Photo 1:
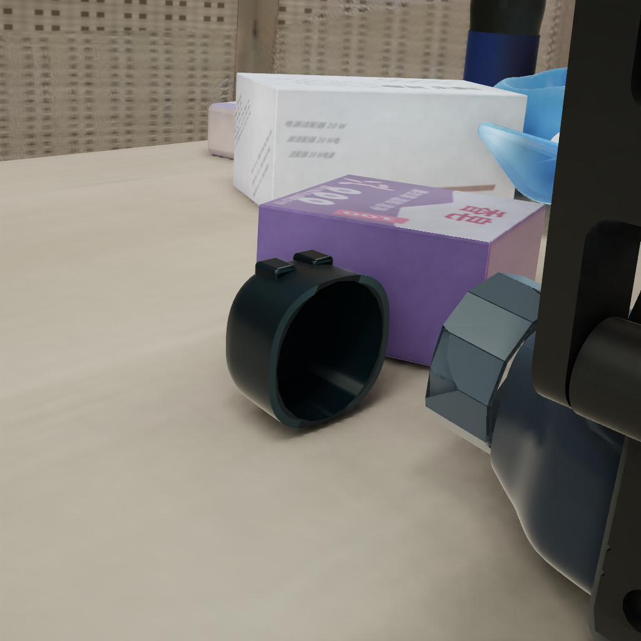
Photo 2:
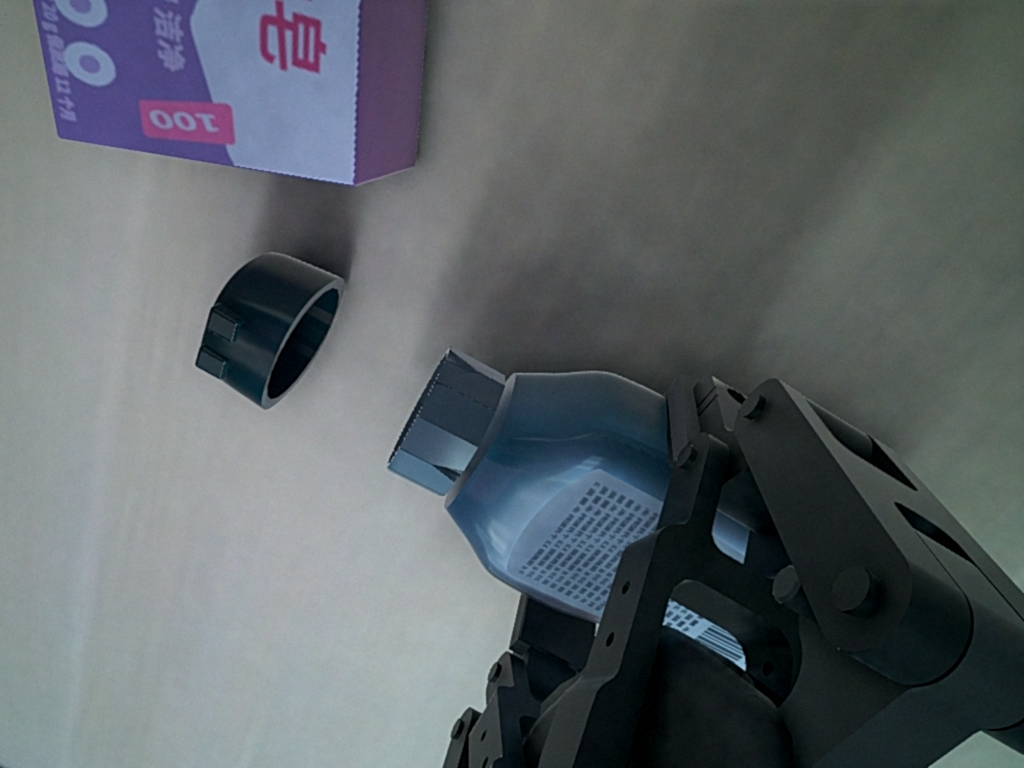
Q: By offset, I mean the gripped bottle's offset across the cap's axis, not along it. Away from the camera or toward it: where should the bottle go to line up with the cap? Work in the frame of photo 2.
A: Away from it
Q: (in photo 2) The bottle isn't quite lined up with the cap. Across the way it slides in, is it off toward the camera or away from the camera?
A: toward
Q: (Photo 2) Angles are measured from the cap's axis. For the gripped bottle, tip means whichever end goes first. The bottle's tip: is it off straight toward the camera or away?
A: Toward, by 5.0°.
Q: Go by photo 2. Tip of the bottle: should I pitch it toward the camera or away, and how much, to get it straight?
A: Away, 5.0°
